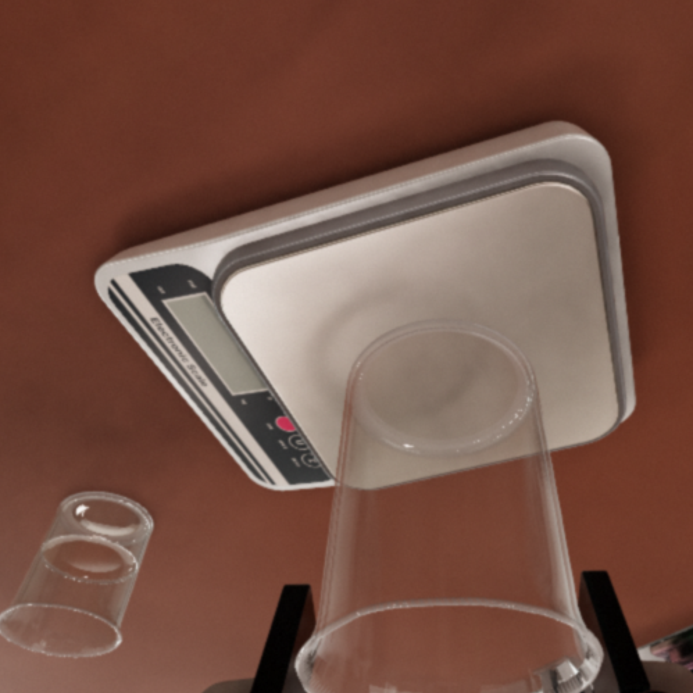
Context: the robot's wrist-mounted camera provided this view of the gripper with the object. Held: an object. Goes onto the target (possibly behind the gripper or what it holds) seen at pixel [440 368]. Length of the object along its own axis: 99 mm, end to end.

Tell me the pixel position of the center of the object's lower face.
(441, 389)
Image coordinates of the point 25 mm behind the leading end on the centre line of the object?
(443, 443)
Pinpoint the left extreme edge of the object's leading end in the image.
(349, 394)
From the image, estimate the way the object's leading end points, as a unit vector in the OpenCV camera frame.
[-0.03, -0.71, 0.71]
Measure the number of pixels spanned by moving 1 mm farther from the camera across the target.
1.8
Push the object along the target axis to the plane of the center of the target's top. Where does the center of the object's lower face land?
(438, 336)
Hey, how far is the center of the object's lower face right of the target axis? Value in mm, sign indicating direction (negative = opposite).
0.0
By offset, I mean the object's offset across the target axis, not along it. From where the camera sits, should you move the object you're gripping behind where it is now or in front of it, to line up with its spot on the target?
Behind
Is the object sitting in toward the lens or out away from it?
in
